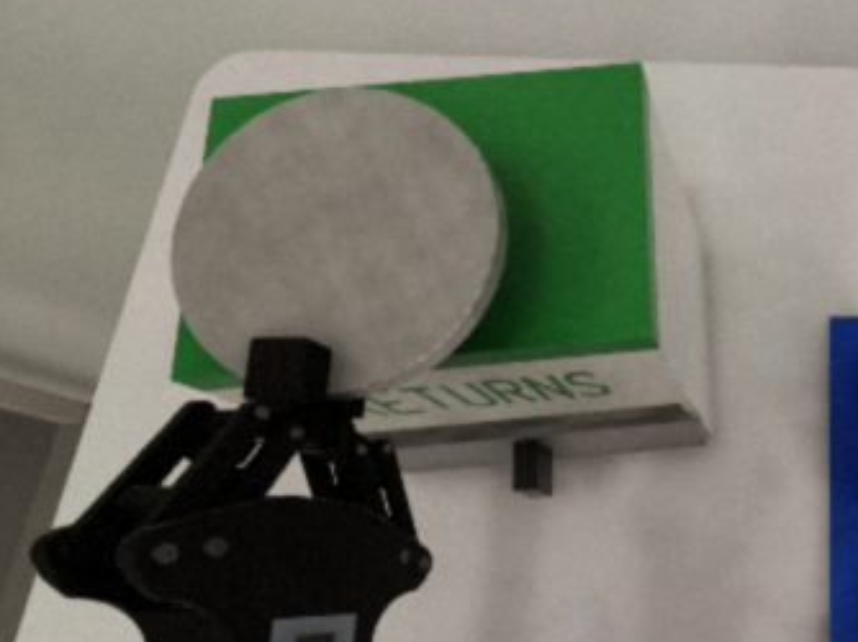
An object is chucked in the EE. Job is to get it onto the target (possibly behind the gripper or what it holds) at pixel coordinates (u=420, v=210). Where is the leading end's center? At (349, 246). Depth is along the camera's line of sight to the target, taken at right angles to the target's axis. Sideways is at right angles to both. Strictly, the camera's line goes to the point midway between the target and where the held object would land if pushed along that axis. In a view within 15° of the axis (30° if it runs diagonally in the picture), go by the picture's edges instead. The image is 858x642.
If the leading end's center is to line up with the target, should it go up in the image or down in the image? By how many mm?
Up, 25.6 mm

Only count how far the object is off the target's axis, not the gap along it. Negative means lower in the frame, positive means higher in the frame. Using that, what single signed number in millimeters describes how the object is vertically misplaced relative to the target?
-25.6 mm
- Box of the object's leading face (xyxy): [192, 103, 508, 400]
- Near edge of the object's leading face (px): (459, 346)
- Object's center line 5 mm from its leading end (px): (336, 236)
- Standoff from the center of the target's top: 24.4 mm
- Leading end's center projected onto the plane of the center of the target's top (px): (405, 289)
